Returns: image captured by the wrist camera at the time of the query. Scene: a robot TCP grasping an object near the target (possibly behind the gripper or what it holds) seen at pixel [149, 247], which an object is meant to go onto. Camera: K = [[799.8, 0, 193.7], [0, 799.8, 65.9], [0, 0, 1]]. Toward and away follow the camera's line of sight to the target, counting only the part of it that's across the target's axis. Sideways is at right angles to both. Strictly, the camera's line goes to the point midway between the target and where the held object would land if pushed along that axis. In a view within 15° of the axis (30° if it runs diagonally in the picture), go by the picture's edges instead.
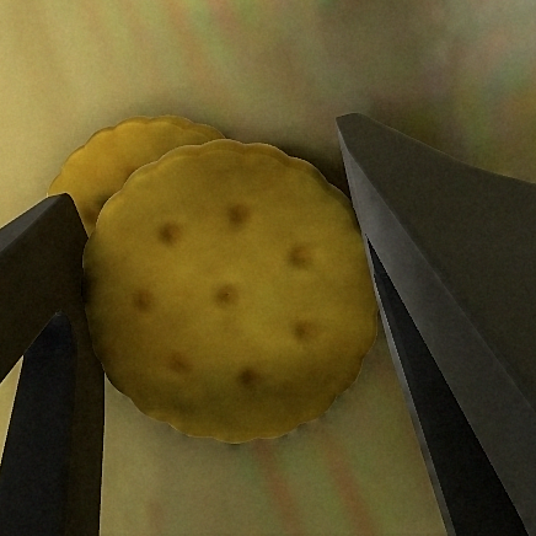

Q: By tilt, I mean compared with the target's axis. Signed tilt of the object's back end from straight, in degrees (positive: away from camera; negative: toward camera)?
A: -10°
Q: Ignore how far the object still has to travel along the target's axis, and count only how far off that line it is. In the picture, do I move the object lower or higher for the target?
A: Move it higher in the picture.
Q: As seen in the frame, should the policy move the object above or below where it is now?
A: Above
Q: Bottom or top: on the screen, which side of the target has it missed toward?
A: bottom
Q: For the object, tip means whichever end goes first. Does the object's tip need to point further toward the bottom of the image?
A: Yes
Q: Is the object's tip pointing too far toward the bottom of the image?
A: No
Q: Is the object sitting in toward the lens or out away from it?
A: in
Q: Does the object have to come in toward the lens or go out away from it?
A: out
